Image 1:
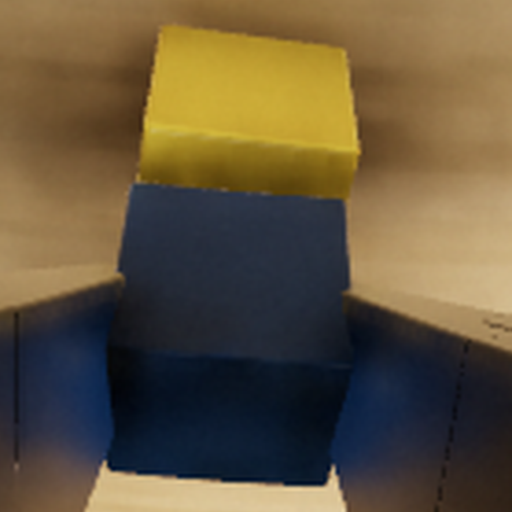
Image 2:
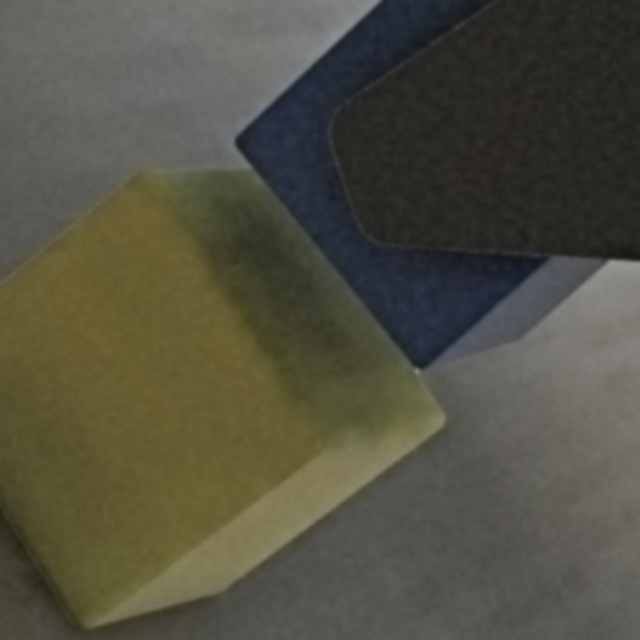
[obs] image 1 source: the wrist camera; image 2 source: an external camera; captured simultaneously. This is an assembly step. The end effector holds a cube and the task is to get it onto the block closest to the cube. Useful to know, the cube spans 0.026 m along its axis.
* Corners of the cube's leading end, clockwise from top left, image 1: (130, 178), (346, 195), (321, 328), (127, 312)
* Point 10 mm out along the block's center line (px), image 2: (393, 226)
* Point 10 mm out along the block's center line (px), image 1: (237, 274)
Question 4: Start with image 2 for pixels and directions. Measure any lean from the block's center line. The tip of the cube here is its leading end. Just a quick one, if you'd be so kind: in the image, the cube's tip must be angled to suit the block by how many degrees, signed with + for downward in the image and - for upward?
-4°
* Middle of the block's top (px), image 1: (238, 223)
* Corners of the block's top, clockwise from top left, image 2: (140, 163), (280, 160), (454, 421), (326, 447)
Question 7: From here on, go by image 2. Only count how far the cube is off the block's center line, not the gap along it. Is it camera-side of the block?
No.
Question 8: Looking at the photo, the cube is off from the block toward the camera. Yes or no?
No
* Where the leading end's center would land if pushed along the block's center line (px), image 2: (308, 298)
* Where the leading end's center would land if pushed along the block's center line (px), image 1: (232, 221)
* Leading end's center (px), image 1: (231, 259)
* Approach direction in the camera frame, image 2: [-0.74, 0.58, 0.32]
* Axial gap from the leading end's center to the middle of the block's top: 7.6 mm
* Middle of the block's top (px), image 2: (302, 296)
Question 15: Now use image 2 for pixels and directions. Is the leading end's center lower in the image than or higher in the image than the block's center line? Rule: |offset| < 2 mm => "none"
none
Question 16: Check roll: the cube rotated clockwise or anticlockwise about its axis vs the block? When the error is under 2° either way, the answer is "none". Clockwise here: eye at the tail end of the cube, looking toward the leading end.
Anticlockwise
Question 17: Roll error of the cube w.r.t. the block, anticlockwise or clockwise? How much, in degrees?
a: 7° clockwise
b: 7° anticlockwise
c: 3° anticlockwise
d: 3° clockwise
c
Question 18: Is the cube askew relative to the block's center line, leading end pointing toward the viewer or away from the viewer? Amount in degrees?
Toward, 1°
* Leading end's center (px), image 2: (376, 245)
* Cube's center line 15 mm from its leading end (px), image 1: (226, 350)
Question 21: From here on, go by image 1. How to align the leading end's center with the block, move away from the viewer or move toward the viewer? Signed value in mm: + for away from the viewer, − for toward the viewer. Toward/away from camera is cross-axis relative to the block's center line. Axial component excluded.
0.3
